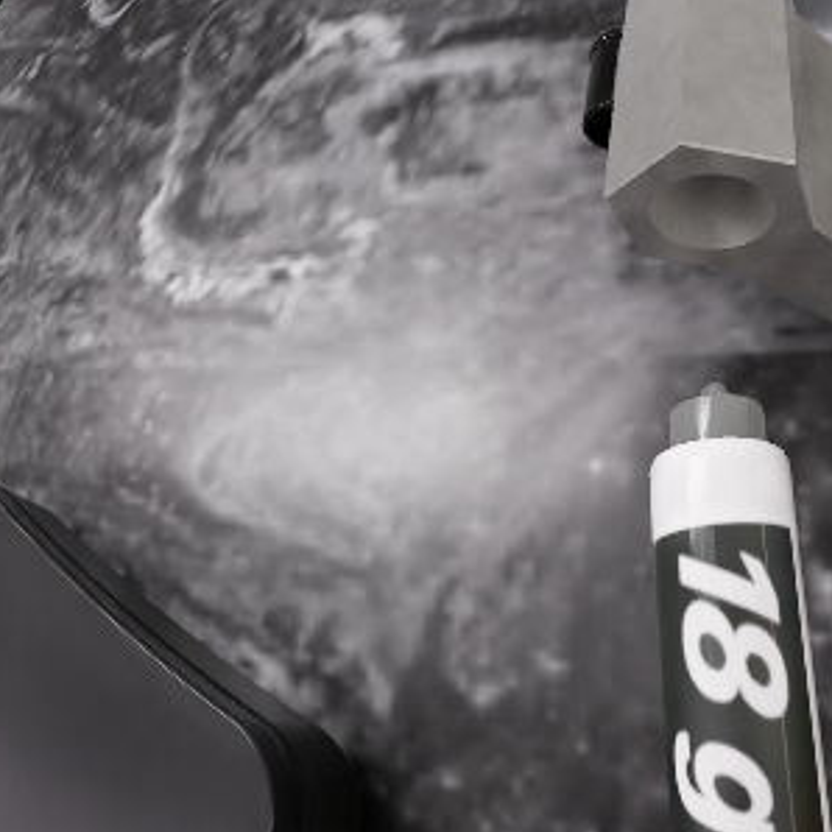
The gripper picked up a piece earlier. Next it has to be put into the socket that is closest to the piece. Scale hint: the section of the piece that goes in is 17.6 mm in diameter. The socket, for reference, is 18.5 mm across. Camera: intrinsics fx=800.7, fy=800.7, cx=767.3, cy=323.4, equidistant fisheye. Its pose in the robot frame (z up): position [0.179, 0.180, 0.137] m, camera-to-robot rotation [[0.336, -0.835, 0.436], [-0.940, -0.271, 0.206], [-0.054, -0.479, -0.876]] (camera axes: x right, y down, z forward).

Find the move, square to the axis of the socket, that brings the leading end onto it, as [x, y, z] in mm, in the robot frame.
[0.0, 0.0, 1.8]
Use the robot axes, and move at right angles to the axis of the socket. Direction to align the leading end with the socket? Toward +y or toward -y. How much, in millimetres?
0 mm
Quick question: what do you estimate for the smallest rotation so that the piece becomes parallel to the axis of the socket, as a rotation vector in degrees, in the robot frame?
[1, -2, -4]
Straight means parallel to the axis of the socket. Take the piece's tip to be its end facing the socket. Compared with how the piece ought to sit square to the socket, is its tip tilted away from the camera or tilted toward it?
Away from the camera
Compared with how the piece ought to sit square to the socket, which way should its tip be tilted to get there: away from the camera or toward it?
Toward it
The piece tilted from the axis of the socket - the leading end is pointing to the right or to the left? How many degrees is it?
3 degrees left
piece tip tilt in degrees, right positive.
-3
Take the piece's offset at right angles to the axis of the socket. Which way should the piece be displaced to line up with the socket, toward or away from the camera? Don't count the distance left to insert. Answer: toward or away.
toward
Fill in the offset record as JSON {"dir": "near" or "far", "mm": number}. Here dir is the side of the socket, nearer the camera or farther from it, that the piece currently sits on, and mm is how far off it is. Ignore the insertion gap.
{"dir": "far", "mm": 2}
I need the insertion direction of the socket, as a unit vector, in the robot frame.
[0.93, 0.37, 0.00]
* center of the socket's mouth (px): (712, 214)
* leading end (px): (714, 384)
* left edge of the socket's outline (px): (649, 214)
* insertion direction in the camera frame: [-0.03, -0.88, 0.48]
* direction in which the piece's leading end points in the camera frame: [-0.10, -0.86, 0.51]
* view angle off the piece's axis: 63 degrees
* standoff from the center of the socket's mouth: 27 mm
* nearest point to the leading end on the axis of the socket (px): (712, 378)
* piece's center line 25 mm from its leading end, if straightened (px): (715, 570)
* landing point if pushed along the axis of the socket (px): (713, 221)
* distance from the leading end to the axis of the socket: 2 mm
